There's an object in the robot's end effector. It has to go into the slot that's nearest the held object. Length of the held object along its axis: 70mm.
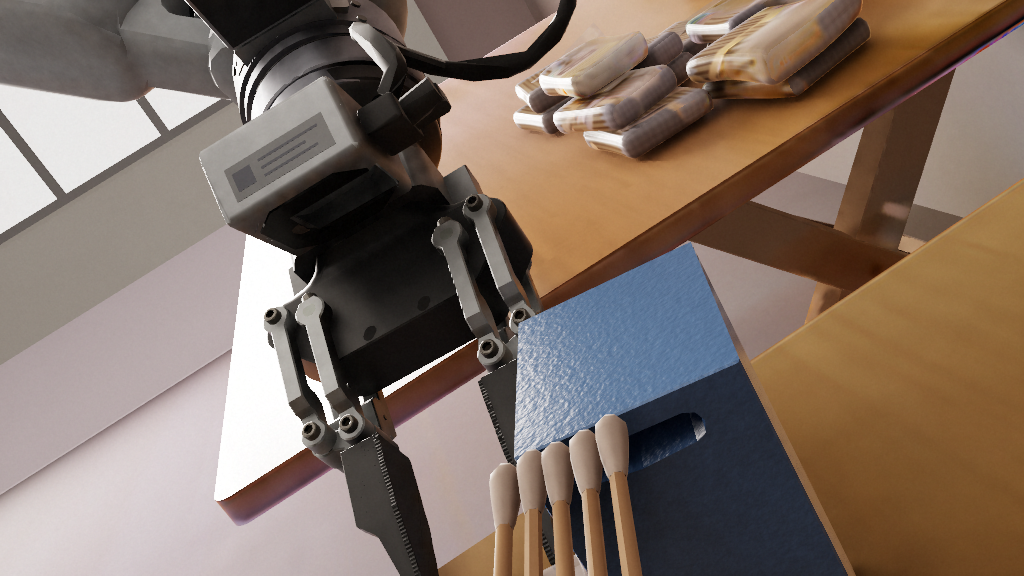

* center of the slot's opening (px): (637, 452)
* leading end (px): (559, 444)
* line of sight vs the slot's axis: 34.7°
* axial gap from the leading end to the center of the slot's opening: 3 mm
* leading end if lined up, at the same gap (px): (639, 464)
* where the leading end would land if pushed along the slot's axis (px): (559, 432)
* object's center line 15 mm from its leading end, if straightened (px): (562, 510)

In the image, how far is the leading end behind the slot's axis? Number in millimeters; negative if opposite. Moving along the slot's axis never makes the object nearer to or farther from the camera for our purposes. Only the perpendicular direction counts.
-5

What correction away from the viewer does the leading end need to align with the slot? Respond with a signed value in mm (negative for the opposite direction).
+5

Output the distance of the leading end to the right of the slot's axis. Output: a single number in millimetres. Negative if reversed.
-11

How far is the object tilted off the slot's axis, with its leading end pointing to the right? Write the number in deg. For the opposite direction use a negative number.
-0.3
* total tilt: 0.3°
